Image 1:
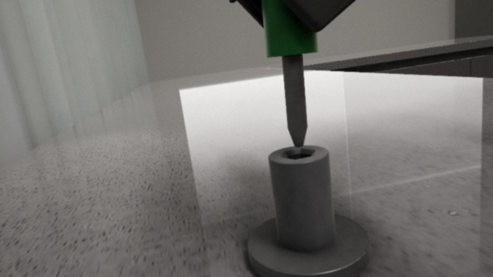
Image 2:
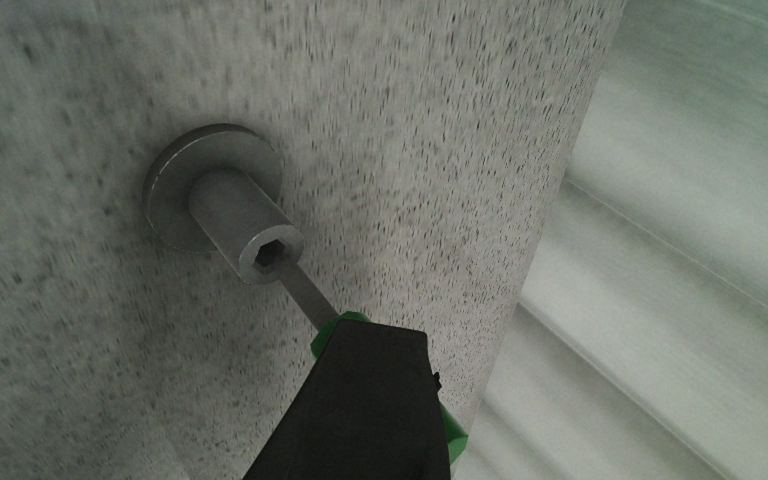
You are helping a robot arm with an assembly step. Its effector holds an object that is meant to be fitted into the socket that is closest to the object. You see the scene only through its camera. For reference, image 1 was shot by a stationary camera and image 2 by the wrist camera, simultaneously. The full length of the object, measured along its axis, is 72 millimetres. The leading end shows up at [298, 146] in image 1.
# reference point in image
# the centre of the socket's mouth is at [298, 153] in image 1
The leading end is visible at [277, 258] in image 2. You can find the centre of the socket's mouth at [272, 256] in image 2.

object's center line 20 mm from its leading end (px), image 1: [294, 90]
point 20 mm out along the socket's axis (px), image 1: [292, 99]
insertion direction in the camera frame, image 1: [0.13, 0.96, 0.23]
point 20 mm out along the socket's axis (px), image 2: [309, 299]
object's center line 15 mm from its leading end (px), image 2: [304, 292]
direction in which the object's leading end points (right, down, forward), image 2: [-0.59, -0.59, 0.55]
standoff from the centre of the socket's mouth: 0.0032 m
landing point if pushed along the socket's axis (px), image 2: [272, 252]
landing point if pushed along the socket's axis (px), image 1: [299, 154]

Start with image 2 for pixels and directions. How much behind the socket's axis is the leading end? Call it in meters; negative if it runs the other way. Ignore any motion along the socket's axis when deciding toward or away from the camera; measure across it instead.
-0.0016

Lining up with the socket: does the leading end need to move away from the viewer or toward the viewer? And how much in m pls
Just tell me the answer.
0.0016 m away

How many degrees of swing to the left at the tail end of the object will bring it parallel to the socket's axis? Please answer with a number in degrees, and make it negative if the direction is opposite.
-2

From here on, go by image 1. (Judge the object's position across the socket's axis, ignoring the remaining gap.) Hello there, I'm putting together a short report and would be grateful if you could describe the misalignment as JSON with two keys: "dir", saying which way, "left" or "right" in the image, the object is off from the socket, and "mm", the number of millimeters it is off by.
{"dir": "right", "mm": 0.6}

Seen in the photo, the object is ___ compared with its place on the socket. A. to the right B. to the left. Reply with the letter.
A
